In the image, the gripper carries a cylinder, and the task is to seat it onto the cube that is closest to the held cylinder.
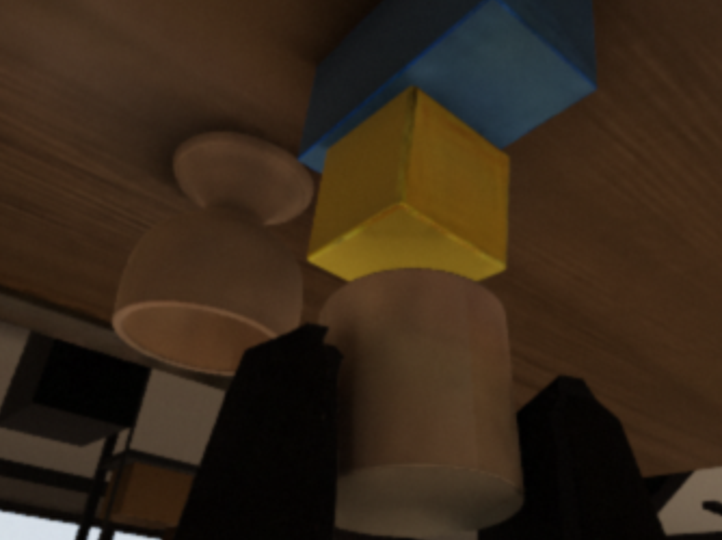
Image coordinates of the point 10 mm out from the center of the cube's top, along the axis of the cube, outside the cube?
(400, 309)
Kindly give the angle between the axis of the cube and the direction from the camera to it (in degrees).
59 deg
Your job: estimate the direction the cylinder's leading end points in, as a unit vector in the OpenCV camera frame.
[0.00, -0.82, 0.58]
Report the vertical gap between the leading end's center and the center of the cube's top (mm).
21.0 mm
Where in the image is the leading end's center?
(412, 323)
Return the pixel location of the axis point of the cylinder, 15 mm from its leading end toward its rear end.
(413, 407)
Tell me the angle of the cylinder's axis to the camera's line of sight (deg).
57 deg
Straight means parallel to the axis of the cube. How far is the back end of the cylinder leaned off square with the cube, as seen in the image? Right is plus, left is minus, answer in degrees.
5°
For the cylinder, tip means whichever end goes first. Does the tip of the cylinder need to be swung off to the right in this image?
Yes.
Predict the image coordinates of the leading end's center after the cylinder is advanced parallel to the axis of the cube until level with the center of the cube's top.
(422, 216)
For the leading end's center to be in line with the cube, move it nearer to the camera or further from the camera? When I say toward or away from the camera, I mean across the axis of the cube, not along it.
Further
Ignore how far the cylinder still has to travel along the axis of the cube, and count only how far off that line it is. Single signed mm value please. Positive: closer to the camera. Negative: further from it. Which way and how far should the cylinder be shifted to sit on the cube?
-17.2
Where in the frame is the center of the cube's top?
(405, 265)
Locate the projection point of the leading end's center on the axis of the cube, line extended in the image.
(395, 362)
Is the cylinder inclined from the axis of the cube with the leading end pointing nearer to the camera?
No
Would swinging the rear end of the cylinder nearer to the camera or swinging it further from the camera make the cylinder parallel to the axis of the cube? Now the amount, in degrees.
Further, 7 deg
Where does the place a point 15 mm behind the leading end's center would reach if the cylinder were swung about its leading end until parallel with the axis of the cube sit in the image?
(404, 411)
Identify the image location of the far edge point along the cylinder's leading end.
(408, 368)
